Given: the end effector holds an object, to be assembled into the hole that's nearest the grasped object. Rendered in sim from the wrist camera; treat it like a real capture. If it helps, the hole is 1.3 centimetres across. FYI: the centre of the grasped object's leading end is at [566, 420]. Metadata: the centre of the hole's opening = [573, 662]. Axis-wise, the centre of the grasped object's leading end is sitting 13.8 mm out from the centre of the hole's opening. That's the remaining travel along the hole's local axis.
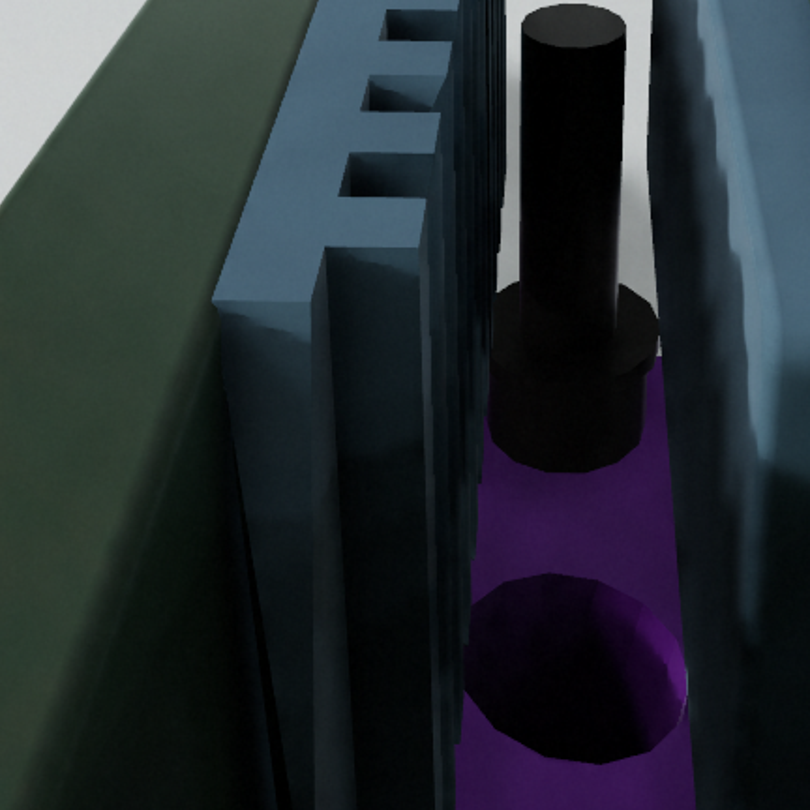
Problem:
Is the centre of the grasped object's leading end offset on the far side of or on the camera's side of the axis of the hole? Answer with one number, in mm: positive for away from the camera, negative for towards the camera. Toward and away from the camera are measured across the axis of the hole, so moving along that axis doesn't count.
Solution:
2.2
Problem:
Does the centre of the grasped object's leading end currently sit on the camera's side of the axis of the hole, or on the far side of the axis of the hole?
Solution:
far side
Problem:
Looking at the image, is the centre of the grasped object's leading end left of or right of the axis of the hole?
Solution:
left
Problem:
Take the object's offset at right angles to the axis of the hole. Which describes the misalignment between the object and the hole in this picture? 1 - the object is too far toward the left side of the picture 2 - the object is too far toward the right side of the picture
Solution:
1
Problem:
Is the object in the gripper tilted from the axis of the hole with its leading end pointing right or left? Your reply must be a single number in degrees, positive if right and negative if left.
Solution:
10
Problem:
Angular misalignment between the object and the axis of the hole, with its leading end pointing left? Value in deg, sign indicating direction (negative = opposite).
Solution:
-10
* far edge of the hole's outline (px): [592, 578]
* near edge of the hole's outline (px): [551, 758]
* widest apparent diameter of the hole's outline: 238 px
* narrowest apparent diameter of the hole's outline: 181 px
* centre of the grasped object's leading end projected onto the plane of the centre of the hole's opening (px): [518, 615]
